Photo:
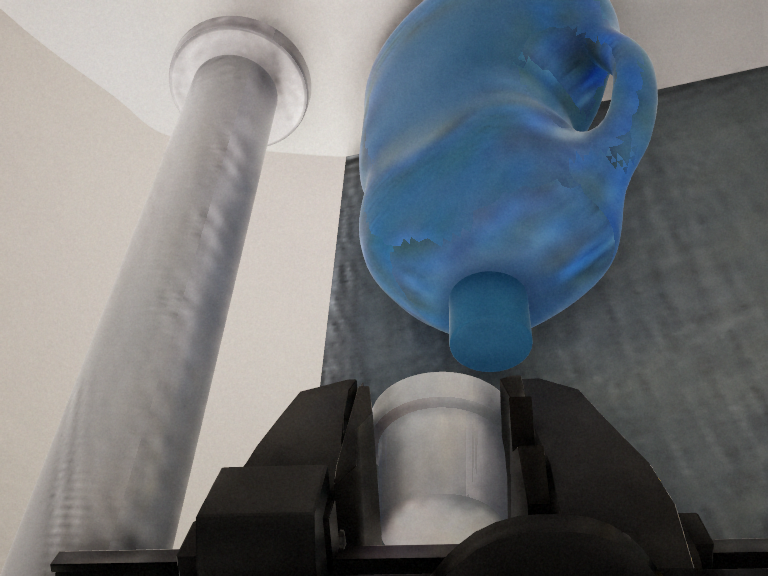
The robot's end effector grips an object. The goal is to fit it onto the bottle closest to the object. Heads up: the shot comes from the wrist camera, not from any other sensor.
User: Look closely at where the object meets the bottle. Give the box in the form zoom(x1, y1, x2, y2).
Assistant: zoom(240, 216, 600, 576)
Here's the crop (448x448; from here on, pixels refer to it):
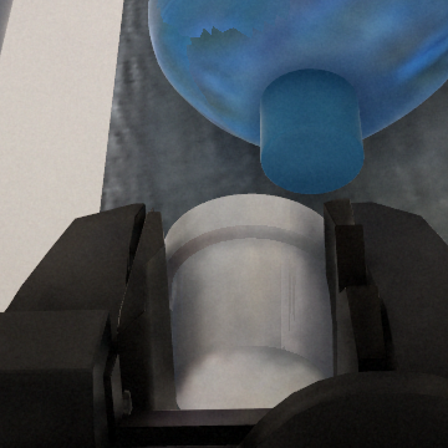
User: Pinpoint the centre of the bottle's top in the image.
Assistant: (312,161)
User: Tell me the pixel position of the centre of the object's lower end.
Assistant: (251,255)
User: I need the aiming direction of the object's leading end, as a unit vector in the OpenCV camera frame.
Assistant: [0.05, -0.63, 0.77]
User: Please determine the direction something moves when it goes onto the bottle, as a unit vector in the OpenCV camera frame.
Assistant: [0.05, -0.69, 0.73]
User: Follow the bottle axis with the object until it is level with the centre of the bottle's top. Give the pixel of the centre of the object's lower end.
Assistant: (251,173)
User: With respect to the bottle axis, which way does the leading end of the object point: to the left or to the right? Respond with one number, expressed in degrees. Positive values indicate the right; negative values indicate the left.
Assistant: 0
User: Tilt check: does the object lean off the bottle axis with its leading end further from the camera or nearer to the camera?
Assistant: further
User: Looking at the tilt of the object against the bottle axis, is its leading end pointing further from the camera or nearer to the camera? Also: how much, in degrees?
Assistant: further, 4 degrees
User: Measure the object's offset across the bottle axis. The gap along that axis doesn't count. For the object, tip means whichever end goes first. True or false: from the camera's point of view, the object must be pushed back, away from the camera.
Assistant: False
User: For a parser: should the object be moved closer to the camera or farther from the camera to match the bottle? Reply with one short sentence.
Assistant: It should be moved closer to the camera.
